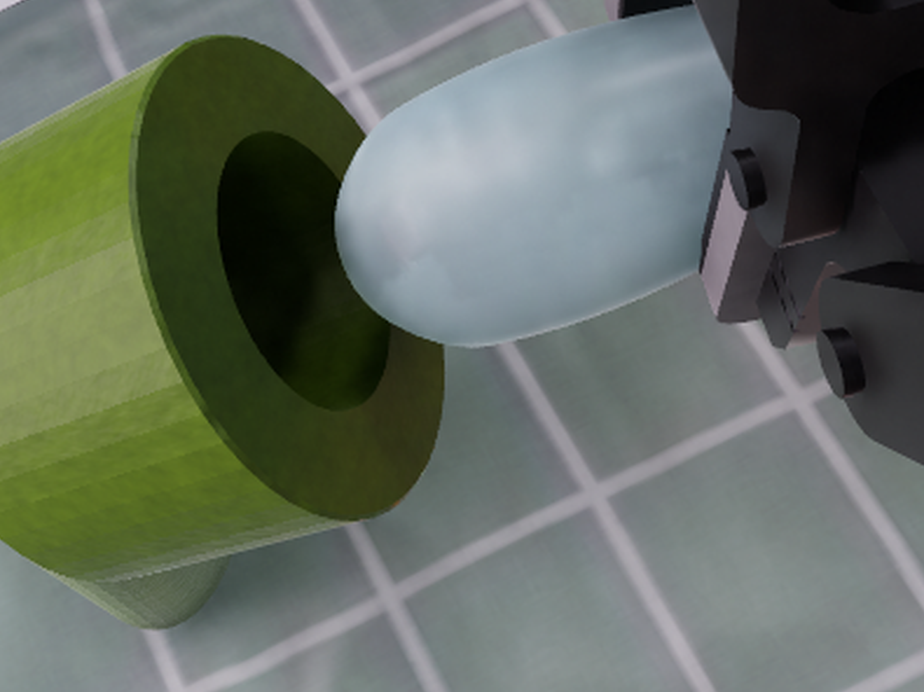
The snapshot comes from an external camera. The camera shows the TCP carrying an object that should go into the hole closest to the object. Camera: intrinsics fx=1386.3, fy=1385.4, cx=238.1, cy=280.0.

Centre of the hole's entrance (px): (308, 268)
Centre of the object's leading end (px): (346, 262)
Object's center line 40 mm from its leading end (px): (670, 139)
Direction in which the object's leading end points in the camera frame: [-0.87, 0.34, 0.36]
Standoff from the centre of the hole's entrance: 4.1 mm
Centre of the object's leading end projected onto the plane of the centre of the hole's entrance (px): (319, 272)
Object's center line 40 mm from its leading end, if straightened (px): (654, 144)

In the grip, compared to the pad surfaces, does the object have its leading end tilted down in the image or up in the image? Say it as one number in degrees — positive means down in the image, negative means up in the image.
0

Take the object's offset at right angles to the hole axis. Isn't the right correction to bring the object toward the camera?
Yes

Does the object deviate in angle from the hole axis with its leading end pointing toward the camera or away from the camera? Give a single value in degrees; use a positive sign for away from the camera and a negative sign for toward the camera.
-13
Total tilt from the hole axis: 13 deg
